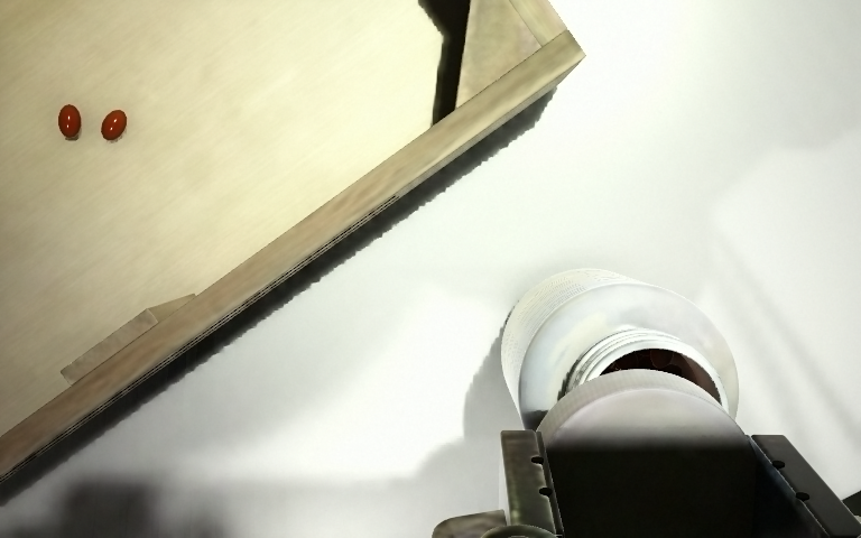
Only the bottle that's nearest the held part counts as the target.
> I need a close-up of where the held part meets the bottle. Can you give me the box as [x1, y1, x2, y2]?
[371, 48, 861, 538]
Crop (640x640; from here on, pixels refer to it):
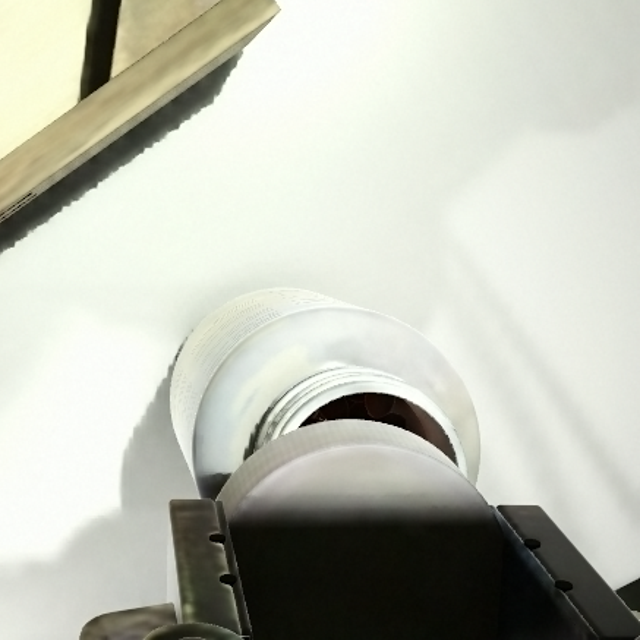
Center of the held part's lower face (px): [344, 557]
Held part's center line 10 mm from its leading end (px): [360, 586]
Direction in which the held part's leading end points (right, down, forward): [0.01, -0.16, 0.99]
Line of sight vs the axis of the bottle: 19 deg
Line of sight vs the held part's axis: 25 deg
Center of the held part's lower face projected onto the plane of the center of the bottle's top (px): [293, 490]
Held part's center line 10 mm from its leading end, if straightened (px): [361, 579]
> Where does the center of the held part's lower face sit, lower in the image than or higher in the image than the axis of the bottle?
Lower
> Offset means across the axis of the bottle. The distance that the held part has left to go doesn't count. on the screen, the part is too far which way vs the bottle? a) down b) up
a
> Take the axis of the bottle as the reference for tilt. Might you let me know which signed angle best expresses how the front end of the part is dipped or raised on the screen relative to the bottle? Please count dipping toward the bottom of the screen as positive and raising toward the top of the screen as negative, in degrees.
-5°
